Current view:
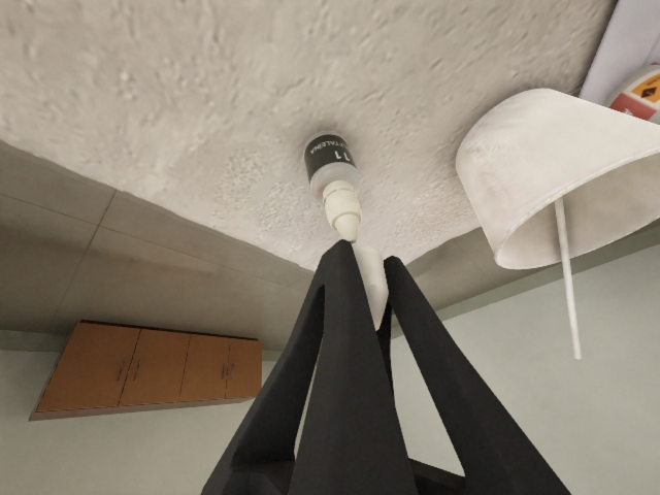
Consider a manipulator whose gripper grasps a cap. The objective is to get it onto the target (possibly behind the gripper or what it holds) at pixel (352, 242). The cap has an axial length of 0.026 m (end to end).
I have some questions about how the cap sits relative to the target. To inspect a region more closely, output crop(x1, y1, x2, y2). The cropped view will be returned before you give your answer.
crop(290, 200, 400, 310)
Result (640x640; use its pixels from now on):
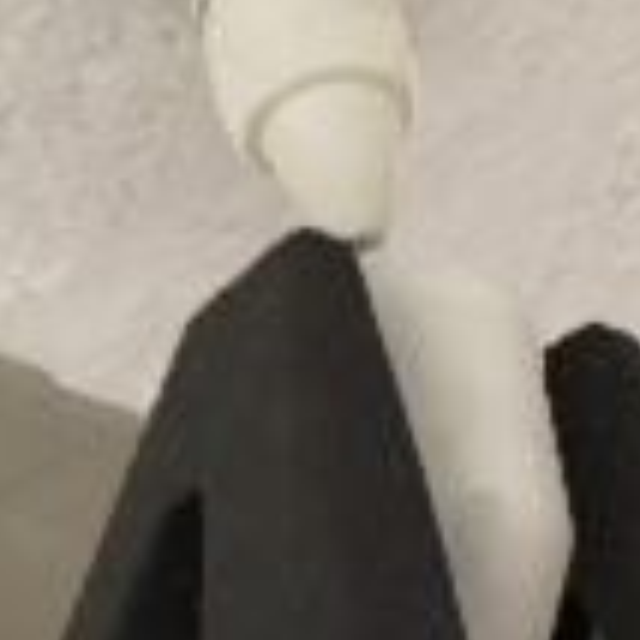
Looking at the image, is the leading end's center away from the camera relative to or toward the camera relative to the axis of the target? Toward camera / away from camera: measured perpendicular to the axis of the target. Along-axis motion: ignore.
away
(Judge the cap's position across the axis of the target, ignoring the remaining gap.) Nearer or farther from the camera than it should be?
farther
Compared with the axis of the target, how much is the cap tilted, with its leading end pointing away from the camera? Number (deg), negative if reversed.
0.0
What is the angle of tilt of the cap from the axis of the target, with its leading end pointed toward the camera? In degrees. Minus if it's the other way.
0.0
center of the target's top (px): [362, 243]
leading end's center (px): [382, 342]
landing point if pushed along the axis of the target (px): [369, 291]
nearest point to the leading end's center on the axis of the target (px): [376, 296]
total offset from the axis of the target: 5.4 mm
